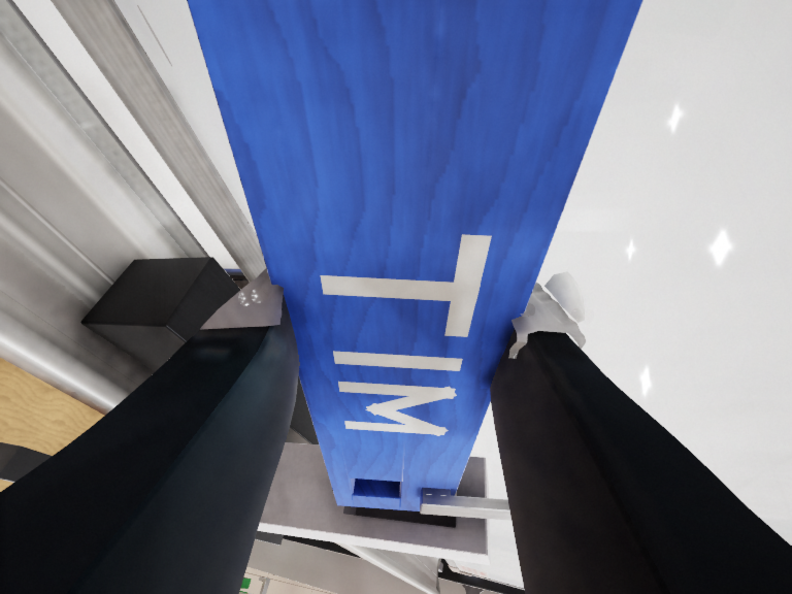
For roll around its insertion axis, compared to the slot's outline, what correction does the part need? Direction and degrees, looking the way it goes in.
Clockwise 5°

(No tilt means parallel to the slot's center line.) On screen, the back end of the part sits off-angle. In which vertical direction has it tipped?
Up

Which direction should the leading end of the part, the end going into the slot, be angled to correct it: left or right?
right

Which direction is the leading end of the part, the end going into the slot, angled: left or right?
left

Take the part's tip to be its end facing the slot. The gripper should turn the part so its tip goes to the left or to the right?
So the tip goes to the right.
